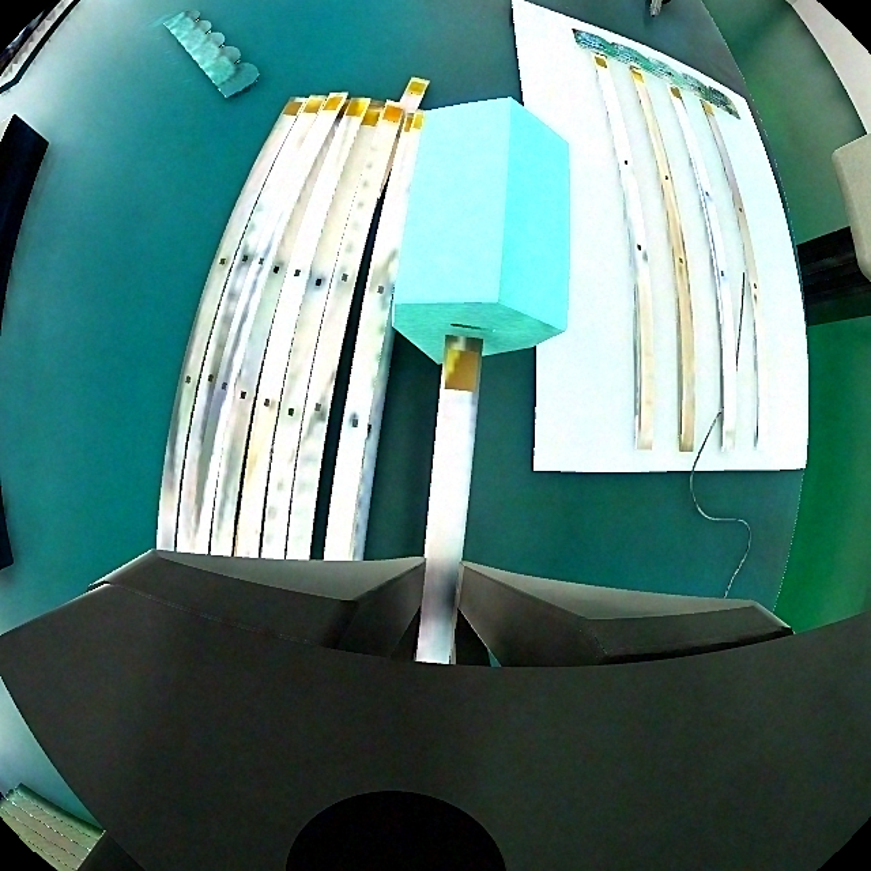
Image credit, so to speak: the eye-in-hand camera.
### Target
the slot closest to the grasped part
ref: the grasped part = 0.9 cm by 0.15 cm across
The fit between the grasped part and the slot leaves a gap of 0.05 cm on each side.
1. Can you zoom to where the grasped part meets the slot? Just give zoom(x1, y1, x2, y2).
zoom(380, 290, 530, 440)
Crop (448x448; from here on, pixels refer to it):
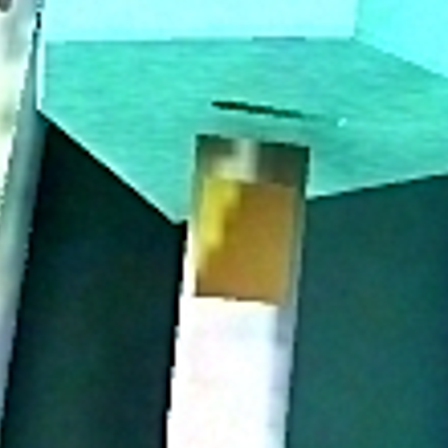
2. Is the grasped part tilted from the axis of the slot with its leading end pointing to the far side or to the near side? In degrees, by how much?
2 degrees to the far side
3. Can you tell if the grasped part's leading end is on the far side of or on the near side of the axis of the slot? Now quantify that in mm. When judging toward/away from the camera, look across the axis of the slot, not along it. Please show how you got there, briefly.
Leading end at (253, 141), slot at (279, 112)
Gap along the axis ≈ 1.1 mm
Pushed straight in, it lands at (254, 127)
Its miss has a component of 17.7 px to the far side
Scale that way ≈ 3.03 px/mm
Offset = 17.7 / 3.03 = 5.8 mm
=> 5.8 mm to the far side
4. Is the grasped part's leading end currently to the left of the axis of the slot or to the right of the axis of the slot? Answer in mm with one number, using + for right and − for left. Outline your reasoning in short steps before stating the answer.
Leading end at (253, 141), slot at (279, 112)
Gap along the axis ≈ 1.1 mm
Pushed straight in, it lands at (254, 127)
Its miss has a component of 22.8 px left
Scale that way ≈ 12.95 px/mm
Offset = 22.8 / 12.95 = 1.8 mm
=> -1.8
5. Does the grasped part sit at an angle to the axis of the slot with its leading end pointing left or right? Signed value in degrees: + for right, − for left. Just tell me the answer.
-1
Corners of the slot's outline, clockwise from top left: (216, 99), (348, 119), (339, 126), (210, 106)
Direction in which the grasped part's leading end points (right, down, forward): [0.10, -1.00, 0.00]
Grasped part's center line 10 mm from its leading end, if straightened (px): (239, 264)
